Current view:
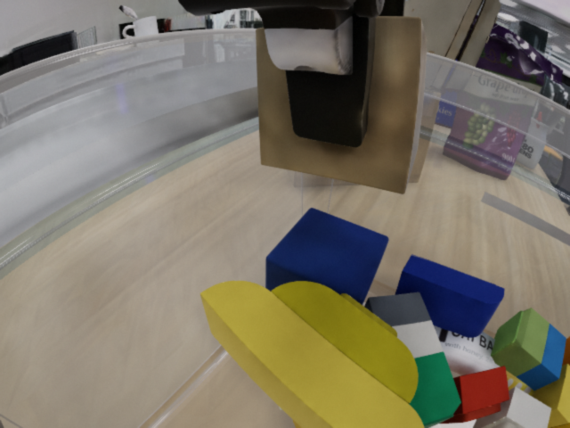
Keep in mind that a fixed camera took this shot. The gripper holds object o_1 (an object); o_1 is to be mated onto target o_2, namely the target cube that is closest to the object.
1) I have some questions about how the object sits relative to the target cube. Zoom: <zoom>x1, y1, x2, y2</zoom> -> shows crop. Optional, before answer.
<zoom>160, 60, 500, 400</zoom>
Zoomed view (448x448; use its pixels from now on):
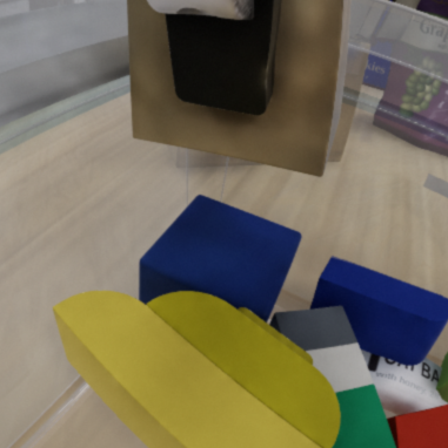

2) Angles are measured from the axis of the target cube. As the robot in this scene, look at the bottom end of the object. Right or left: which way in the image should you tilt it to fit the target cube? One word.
left

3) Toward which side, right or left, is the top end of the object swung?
left

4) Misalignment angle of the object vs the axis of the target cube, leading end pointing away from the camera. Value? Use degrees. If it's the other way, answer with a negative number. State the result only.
-6

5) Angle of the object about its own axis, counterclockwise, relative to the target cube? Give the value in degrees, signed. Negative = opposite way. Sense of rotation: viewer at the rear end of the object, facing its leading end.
-4

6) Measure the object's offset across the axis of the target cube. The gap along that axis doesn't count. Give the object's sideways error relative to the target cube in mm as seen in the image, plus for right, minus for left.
-2.1 mm

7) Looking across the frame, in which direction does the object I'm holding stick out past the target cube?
To the left.

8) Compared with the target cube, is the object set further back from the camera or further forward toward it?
Further back

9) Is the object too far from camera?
Yes

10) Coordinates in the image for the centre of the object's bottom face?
(246, 126)

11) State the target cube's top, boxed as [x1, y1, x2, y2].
[137, 191, 303, 318]

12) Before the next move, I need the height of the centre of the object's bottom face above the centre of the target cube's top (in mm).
49.3 mm

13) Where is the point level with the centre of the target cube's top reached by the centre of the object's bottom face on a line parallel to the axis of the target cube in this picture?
(223, 241)

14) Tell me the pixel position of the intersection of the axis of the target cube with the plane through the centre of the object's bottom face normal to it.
(253, 129)
